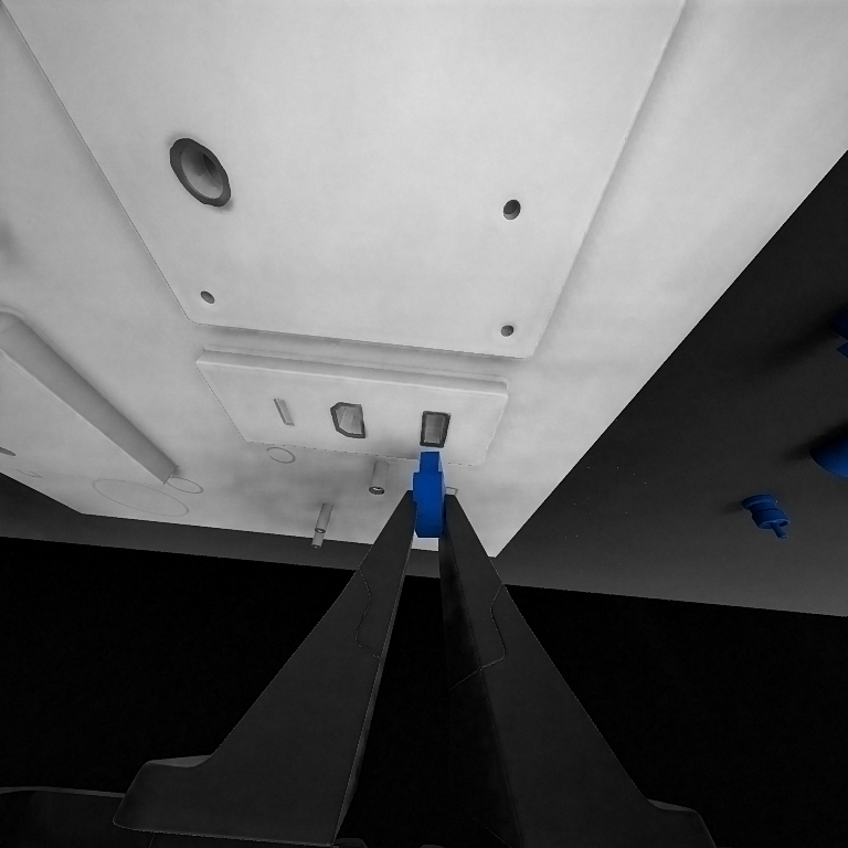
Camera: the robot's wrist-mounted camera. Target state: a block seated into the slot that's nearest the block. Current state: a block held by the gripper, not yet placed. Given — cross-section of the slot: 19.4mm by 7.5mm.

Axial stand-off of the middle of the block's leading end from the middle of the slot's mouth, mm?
18.0 mm

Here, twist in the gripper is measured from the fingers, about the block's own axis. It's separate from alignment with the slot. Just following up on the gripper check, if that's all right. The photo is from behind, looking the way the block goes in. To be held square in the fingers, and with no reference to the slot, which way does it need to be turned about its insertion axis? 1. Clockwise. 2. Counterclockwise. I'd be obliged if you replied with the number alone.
1

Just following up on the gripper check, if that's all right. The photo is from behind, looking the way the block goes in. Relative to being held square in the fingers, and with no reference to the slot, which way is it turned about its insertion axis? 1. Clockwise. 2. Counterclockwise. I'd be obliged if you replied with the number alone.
2

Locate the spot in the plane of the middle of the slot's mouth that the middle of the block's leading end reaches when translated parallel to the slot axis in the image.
(435, 430)

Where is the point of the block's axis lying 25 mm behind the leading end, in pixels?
(429, 528)

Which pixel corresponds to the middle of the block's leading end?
(433, 465)

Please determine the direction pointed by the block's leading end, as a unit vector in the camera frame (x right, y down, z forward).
[0.07, -0.74, 0.67]

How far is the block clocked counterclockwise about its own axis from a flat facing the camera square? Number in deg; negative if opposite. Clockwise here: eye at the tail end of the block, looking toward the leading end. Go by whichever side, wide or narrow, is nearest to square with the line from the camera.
9

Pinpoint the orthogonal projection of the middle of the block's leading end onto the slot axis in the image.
(431, 466)

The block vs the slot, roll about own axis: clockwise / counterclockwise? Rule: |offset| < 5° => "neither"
Counterclockwise

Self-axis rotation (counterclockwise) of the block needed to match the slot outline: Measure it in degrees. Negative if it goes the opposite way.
-13

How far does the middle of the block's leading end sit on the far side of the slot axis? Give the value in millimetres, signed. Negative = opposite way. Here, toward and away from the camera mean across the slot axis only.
-0.5

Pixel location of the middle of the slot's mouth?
(434, 430)

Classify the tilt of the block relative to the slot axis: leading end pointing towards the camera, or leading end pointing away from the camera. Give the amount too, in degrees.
Away, 2°

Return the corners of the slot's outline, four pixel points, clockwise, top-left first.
(427, 414), (445, 416), (440, 445), (423, 443)
